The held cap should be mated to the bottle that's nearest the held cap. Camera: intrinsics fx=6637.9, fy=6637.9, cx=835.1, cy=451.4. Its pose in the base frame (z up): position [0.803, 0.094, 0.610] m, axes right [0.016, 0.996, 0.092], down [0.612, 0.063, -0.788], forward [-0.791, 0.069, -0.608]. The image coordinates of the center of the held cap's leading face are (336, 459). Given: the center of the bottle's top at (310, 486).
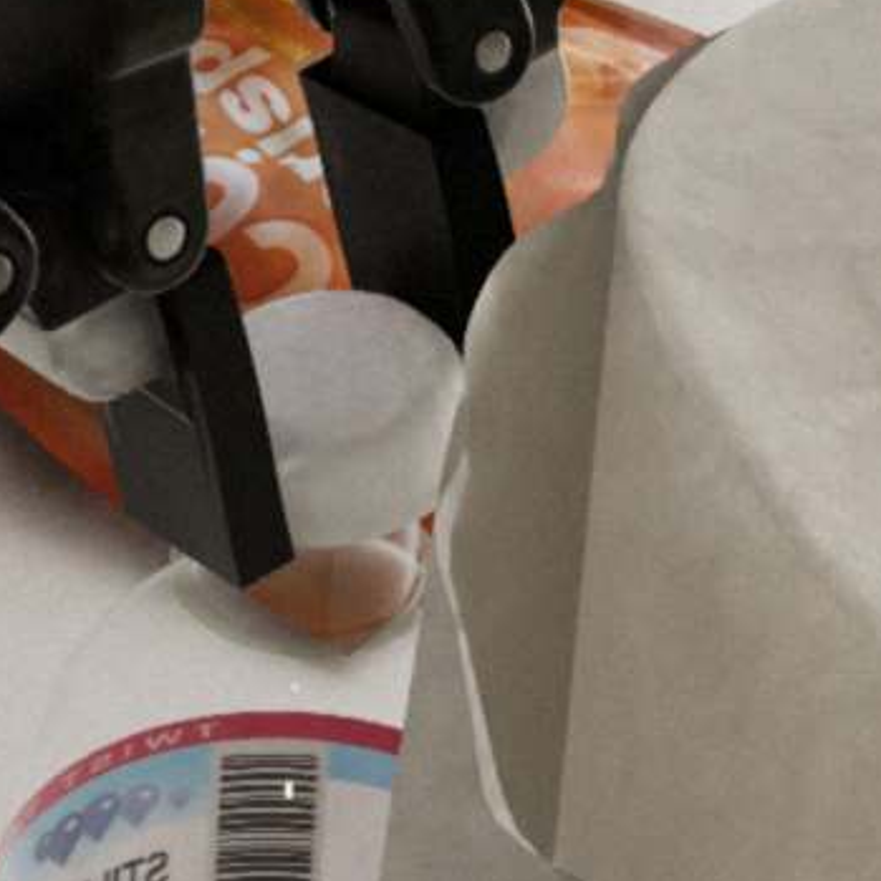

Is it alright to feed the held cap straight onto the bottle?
No. Tilt the held cap's back end 10° to the right, pivoting on its bottom. Move the held cap 2.4 mm to the left and 1.3 mm toward the viewer. Then push it straight on.

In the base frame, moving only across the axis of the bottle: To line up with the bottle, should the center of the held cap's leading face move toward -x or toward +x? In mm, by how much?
+x, 1.3 mm

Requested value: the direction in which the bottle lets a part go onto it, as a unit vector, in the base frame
[0.00, 0.00, -1.00]

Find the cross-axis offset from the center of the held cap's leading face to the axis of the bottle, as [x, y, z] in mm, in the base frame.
[1.3, -2.4, 0.0]
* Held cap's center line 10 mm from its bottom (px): (323, 382)
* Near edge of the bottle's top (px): (306, 555)
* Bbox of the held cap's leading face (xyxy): [196, 371, 475, 549]
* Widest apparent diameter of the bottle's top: 222 px
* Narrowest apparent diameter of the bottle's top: 136 px
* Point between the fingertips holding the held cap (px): (340, 468)
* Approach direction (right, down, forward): [-0.09, 0.79, 0.61]
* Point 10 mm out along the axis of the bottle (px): (315, 407)
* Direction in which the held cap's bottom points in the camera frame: [0.07, 0.77, 0.63]
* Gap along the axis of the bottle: 2.6 mm
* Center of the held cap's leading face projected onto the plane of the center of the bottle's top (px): (334, 479)
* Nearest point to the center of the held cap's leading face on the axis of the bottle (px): (311, 465)
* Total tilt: 10°
